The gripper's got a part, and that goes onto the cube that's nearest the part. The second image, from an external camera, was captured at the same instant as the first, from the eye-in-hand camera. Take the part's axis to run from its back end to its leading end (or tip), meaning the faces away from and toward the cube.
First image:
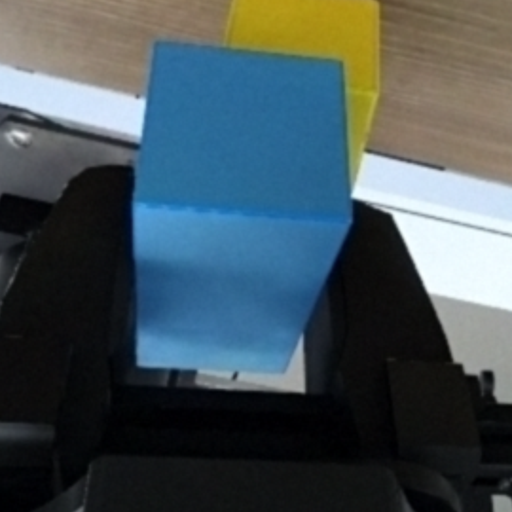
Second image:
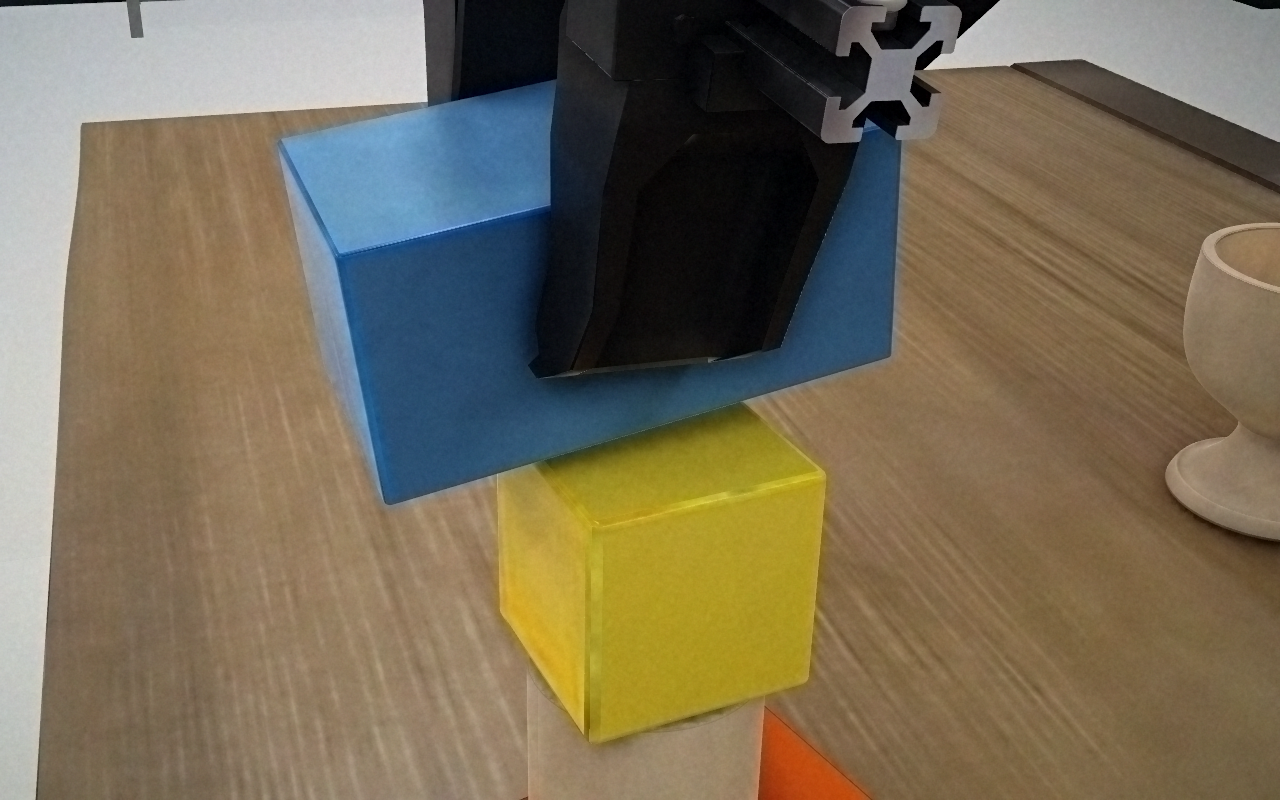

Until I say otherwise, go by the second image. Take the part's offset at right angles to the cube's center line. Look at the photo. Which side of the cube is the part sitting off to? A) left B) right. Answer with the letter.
A

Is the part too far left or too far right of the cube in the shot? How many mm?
Left, 6.3 mm

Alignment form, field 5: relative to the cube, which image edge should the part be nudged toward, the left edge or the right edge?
Right edge

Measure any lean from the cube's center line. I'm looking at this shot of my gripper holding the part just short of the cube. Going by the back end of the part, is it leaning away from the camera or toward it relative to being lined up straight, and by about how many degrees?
Toward the camera, 8°

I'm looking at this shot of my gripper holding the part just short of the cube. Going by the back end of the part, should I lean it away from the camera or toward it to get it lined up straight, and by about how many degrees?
Away from the camera, 8°

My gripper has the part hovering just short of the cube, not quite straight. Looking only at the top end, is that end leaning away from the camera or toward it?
Toward the camera.

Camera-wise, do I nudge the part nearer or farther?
nearer

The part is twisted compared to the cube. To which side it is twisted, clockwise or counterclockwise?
Clockwise

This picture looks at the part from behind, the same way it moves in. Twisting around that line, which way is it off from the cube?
Clockwise.

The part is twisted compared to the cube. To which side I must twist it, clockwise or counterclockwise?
Counterclockwise

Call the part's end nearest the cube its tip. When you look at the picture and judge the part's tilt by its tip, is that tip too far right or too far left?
The tip is too far right.

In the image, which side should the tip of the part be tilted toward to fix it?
Left

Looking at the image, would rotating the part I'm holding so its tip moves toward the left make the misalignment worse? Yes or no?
No
